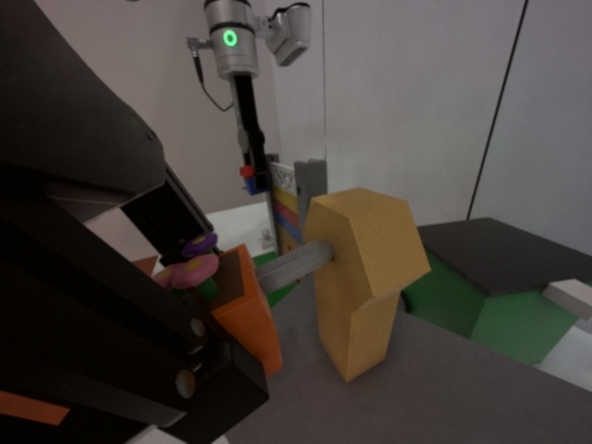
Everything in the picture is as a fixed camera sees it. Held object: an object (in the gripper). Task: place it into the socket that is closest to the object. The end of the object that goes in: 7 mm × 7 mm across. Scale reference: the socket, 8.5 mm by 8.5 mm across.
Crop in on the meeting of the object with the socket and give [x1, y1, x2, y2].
[230, 160, 370, 300]
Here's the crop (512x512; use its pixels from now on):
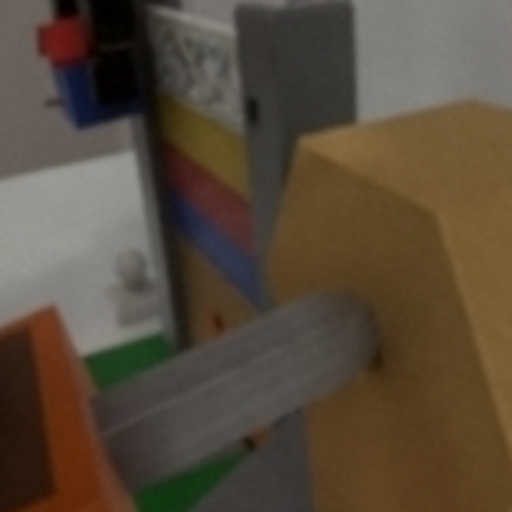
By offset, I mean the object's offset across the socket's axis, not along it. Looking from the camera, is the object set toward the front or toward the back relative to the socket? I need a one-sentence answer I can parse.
It is set toward the front.
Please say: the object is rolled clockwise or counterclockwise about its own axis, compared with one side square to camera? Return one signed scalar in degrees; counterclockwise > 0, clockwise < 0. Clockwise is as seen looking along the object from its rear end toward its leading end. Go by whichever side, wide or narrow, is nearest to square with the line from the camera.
-33
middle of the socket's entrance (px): (361,353)
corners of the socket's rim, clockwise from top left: (340,303), (383,338), (384,405), (342,366)
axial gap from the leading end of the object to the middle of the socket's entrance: 1.7 mm
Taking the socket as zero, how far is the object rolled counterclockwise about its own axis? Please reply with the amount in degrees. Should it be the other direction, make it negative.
6
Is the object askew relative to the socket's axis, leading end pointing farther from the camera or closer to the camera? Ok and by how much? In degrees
closer, 10°
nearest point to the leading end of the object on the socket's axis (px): (348,358)
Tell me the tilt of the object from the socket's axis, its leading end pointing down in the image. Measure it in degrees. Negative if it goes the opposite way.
-7
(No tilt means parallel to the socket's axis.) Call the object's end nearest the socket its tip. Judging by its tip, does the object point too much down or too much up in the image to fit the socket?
up
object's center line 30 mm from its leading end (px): (86,455)
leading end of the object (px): (369,316)
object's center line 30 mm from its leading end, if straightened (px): (72,417)
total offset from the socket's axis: 8.7 mm
